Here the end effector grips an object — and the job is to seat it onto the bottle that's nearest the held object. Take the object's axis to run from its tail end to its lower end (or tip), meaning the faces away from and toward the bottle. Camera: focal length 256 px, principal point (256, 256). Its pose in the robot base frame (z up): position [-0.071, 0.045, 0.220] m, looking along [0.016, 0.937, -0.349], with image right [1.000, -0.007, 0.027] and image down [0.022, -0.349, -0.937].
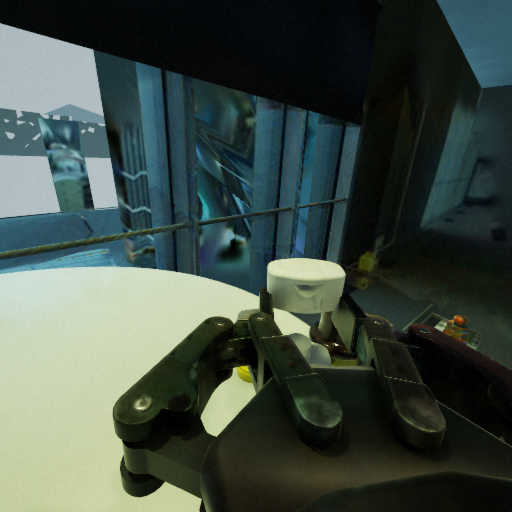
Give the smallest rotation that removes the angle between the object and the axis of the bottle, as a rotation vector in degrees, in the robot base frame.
[-2, 0, 0]
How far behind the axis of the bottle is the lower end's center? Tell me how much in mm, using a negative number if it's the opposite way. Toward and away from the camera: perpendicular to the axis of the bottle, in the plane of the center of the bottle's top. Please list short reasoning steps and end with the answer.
Lower end at (302, 300), bottle at (298, 341)
Gap along the axis ≈ 32.0 mm
Pushed straight on, it lands at (298, 340)
Its miss has a component of 0.5 px away from the viewer
Scale that way ≈ 0.94 px/mm
Offset = 0.5 / 0.94 = 0.5 mm
So: +0.5
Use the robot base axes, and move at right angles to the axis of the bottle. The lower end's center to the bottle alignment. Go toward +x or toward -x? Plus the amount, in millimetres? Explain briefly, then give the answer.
Move to the right ≈ 0.0 mm, along [0.97, -0.22, 0.00]
Move away from the viewer ≈ -0.5 mm, along [0.22, 0.97, 0.00]
x: 0.0 × 0.97 + -0.5 × 0.22 = -0.1 mm
So: -x, 0.1 mm
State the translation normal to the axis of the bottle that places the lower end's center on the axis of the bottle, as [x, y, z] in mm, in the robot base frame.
[-0.1, -0.5, 0.0]
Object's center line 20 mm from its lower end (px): (305, 272)
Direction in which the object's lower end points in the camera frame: [-0.02, 0.92, 0.38]
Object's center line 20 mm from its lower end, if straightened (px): (305, 271)
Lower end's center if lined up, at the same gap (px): (302, 300)
